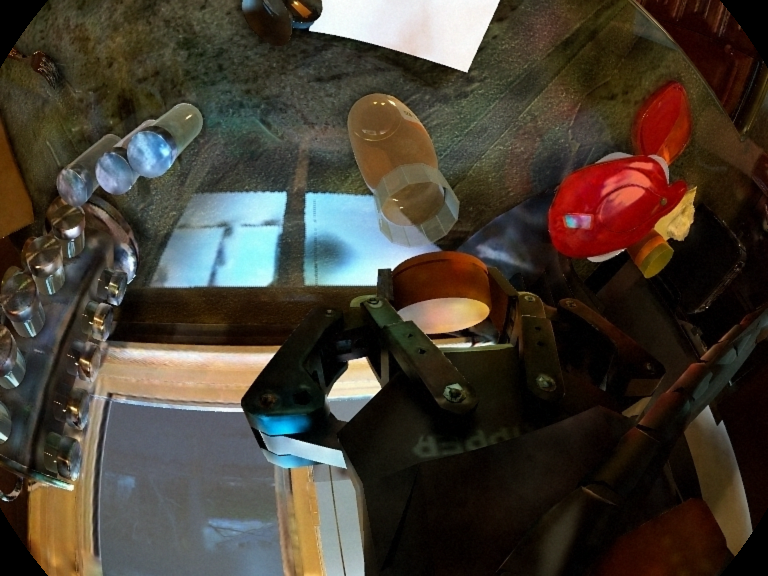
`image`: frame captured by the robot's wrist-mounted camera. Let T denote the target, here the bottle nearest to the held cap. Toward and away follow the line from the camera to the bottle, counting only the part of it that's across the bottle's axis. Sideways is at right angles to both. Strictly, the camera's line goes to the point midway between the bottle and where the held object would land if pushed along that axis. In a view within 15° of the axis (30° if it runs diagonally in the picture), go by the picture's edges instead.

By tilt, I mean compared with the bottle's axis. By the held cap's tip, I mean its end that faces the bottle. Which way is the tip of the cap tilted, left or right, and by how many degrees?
Right, 13.2 degrees
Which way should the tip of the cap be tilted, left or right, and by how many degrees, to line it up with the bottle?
Left, 13.2 degrees
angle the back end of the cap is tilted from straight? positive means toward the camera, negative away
-8.4°
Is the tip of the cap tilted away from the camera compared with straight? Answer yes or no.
no
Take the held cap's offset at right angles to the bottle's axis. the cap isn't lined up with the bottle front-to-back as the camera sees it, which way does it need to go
forward, toward the camera
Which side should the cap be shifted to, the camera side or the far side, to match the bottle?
The camera side, 20.0 mm.
